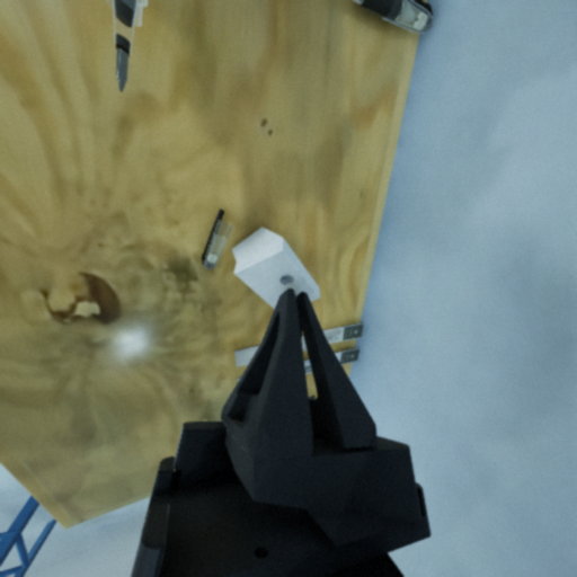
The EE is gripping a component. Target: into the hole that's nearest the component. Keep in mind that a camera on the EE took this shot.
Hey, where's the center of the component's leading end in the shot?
[290, 287]
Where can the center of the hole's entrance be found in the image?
[287, 280]
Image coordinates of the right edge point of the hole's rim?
[294, 280]
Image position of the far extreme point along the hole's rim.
[287, 285]
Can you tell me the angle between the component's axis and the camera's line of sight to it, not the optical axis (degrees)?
36
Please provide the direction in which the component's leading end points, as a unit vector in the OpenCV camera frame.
[-0.13, -0.57, 0.81]
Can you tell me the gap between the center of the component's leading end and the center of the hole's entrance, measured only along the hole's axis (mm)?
7.3
